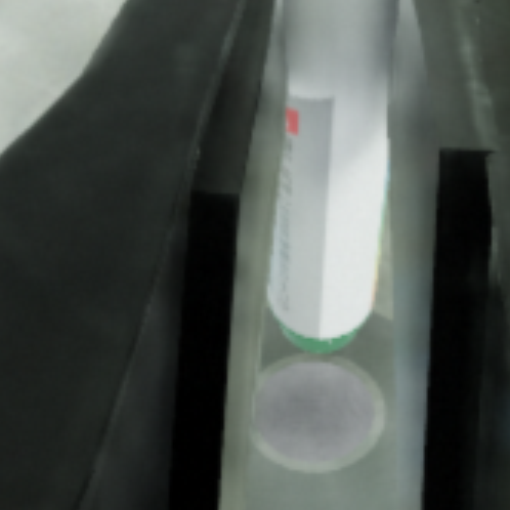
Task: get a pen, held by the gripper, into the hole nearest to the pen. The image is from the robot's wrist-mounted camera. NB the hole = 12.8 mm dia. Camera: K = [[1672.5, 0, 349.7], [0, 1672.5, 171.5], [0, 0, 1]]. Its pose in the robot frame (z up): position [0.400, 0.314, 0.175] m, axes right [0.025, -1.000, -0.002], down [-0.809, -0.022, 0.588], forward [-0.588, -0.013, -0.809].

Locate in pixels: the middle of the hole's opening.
(314, 410)
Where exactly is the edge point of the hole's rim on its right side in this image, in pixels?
(374, 412)
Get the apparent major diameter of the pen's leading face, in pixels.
84 px
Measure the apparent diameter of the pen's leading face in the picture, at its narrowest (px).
78 px
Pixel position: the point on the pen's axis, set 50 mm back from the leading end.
(332, 90)
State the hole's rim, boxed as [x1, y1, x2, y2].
[254, 361, 374, 462]
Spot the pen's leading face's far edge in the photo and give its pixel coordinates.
(321, 276)
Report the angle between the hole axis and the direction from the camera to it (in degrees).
34°
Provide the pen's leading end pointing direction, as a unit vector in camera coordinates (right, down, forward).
[-0.04, 0.44, 0.90]
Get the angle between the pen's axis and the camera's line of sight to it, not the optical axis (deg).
21°
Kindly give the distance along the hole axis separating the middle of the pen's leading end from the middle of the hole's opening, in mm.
7 mm
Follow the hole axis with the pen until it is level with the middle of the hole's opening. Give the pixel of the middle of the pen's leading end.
(318, 355)
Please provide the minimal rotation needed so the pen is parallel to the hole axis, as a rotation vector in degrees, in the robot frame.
[0, 16, 0]
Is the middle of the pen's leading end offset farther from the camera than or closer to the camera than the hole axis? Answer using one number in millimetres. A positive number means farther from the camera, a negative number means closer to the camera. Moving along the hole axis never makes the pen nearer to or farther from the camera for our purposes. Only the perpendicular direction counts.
7
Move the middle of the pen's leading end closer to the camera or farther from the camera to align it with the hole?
Closer
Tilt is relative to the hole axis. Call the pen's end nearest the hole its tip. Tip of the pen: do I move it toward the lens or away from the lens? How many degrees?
Toward the lens, 16°
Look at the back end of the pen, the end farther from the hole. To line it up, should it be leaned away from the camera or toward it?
Away
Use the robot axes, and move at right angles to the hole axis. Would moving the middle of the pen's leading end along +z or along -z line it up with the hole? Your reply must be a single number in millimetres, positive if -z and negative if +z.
-7
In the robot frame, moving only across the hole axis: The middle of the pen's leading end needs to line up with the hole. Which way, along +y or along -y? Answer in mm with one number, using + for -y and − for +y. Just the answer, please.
0
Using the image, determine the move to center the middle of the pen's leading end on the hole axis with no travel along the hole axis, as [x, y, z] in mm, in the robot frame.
[-1.5, 0.3, 7.2]
